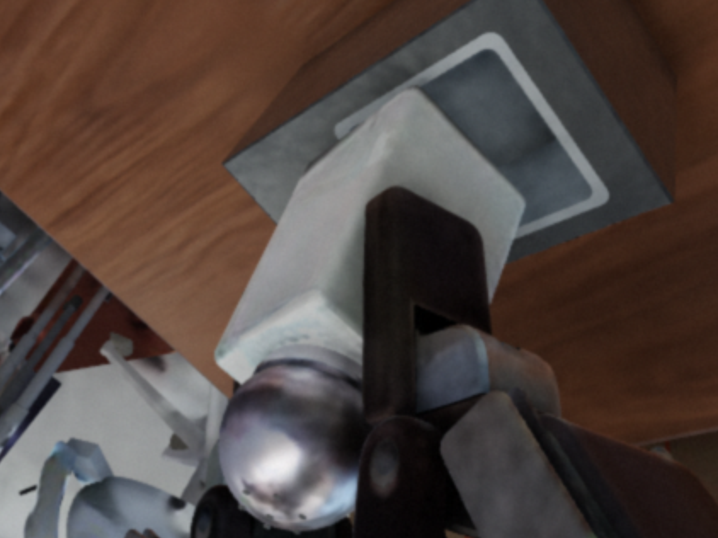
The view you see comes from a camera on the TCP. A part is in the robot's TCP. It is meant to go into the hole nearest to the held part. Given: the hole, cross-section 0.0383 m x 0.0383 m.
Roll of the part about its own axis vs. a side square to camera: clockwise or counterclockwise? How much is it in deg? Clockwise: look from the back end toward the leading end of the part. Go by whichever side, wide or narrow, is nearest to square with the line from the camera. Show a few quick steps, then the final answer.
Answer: Across its leading end, its midline runs from (357, 123) to (467, 234)
Square to the camera, that would run from (339, 149) to (489, 212)
So it's rolled about 28° clockwise
Answer: clockwise, 28°
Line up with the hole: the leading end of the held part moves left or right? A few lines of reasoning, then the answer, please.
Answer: Leading end at (414, 180), hole at (465, 162)
Gap along the axis ≈ 3.9 mm
Pushed straight in, it lands at (418, 170)
Its miss has a component of 40.2 px left
Scale that way ≈ 4.72 px/mm
Offset = 40.2 / 4.72 = 8.5 mm
Answer: right
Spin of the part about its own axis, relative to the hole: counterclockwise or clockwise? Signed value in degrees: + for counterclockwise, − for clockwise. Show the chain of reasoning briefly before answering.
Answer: Across its leading end, its midline runs from (357, 123) to (467, 234)
Matched to the hole, that would run from (363, 119) to (460, 237)
So it's rolled about 6° counterclockwise
Answer: +6
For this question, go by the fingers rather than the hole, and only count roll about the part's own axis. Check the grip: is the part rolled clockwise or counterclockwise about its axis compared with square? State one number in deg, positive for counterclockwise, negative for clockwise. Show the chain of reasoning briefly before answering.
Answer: Across its leading end, its midline runs from (357, 123) to (467, 234)
Square in the fingers, that would run from (356, 124) to (468, 233)
So it's rolled about 1° clockwise
Answer: -1
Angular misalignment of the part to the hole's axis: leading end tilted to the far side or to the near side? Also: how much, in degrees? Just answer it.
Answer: near side, 1°
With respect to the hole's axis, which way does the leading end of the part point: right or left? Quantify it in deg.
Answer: left, 1°
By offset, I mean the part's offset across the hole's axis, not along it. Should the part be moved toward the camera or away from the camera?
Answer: toward the camera
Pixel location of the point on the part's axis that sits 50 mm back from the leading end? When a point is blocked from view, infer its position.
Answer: (338, 356)
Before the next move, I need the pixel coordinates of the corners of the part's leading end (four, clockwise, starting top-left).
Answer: (306, 162), (417, 77), (531, 199), (411, 264)
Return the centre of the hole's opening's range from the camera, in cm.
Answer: 15.8 cm
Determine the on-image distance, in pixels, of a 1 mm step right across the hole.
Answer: 4.8
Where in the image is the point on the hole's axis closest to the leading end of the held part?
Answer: (461, 173)
